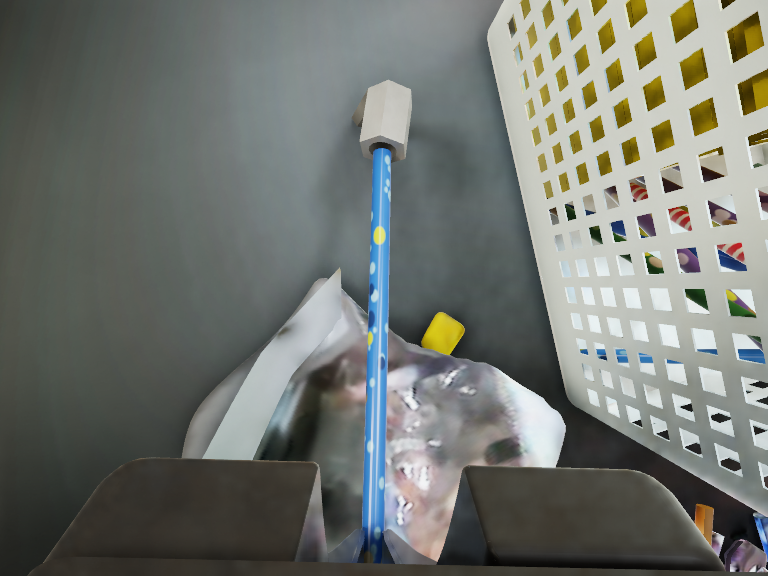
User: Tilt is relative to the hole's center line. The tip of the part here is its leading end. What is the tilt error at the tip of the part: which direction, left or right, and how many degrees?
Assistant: Left, 6°

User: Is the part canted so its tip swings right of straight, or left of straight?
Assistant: Left
